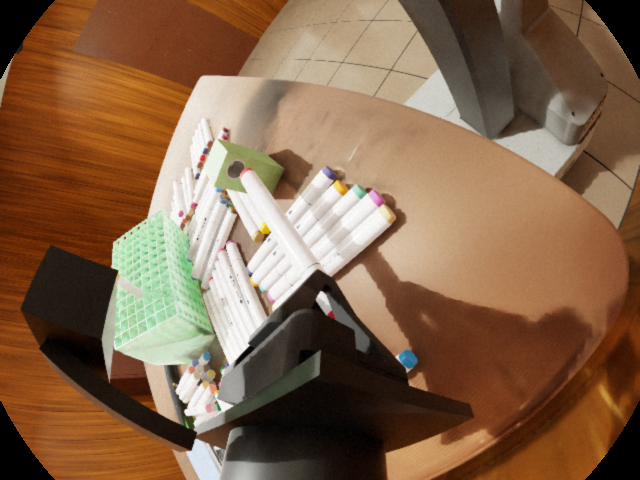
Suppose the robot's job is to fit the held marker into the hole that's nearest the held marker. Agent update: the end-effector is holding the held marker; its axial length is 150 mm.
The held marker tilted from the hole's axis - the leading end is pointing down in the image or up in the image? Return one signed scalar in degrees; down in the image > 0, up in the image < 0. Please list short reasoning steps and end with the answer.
Leading end at (246, 174)
50 mm back along its center line: (268, 208)
If it were straight, that would be at (268, 199)
The difference has a component of 9.7 px down in the image
At about 1.04 px/mm, that's 9.7 / 1.04 = 9.3 mm
Its back end leans asin(9.3 / 50) = 11° that way, so its leading end points up in the image
Final answer: -11
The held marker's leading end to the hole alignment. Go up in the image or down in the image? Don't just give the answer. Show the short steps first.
Leading end at (246, 174), hole at (235, 169)
Gap along the axis ≈ 30.7 mm
Pushed straight in, it lands at (236, 162)
Its miss has a component of 6.6 px up in the image
Scale that way ≈ 0.87 px/mm
Offset = 6.6 / 0.87 = 7.6 mm
Final answer: Down
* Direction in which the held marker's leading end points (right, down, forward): [-0.54, -0.71, 0.45]
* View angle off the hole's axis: 29 degrees
